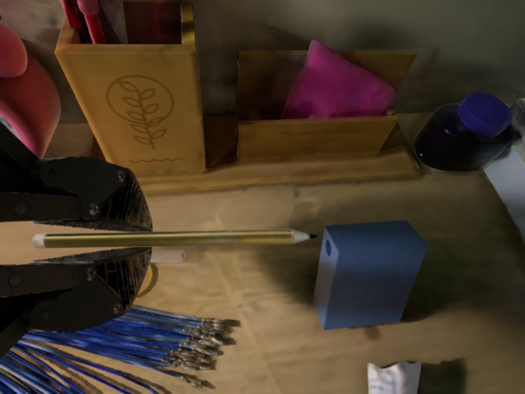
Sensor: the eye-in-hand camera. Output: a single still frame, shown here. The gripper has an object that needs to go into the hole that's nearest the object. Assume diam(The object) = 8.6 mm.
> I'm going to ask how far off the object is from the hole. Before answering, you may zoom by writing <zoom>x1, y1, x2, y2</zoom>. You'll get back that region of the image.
<zoom>250, 180, 350, 280</zoom>
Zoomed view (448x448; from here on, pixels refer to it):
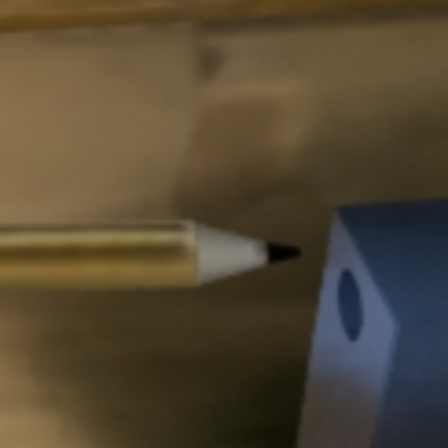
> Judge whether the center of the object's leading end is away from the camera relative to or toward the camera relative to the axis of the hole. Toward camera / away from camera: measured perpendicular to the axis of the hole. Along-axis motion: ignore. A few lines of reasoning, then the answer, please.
Leading end at (302, 252), hole at (349, 305)
Gap along the axis ≈ 5.0 mm
Pushed straight in, it lands at (338, 249)
Its miss has a component of 5.6 px away from the camera
Scale that way ≈ 2.48 px/mm
Offset = 5.6 / 2.48 = 2.3 mm
Answer: Away
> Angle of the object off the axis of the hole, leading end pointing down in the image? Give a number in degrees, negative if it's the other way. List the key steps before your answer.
Leading end at (302, 252)
30 mm back along its center line: (75, 256)
If it were straight, that would be at (78, 268)
The difference has a component of 13.2 px up in the image
At about 7.72 px/mm, that's 13.2 / 7.72 = 1.7 mm
Its tail end leans asin(1.7 / 30) = 3° that way, so its leading end points down in the image
Answer: 3
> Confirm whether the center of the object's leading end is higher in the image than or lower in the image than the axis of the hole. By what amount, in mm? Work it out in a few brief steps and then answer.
Leading end at (302, 252), hole at (349, 305)
Gap along the axis ≈ 5.0 mm
Pushed straight in, it lands at (338, 249)
Its miss has a component of 55.9 px up in the image
Scale that way ≈ 7.68 px/mm
Offset = 55.9 / 7.68 = 7.3 mm
Answer: 7.3 mm higher
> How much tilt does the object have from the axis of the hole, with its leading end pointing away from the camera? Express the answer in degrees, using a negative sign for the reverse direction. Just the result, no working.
-6
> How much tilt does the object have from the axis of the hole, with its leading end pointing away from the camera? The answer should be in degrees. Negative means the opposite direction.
-6
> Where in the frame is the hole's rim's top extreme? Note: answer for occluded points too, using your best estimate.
(346, 268)
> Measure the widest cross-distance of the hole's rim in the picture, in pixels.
73
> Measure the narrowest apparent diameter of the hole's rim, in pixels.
23
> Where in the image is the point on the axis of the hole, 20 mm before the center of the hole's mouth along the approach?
(200, 316)
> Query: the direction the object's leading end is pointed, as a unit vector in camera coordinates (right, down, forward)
[1.00, -0.01, 0.03]
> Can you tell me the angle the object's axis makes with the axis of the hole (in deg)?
7
